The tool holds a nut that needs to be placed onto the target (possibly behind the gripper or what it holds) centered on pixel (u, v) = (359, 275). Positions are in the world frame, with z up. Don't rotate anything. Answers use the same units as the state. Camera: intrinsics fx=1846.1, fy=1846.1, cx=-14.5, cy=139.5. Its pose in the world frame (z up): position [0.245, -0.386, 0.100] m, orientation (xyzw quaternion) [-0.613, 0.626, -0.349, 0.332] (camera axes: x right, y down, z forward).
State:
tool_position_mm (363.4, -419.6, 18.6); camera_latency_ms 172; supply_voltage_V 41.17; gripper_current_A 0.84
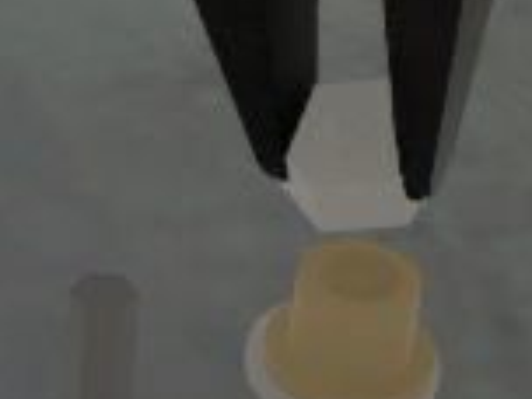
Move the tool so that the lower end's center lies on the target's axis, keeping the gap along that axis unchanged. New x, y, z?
(361.8, -420.0, 18.6)
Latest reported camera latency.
172 ms
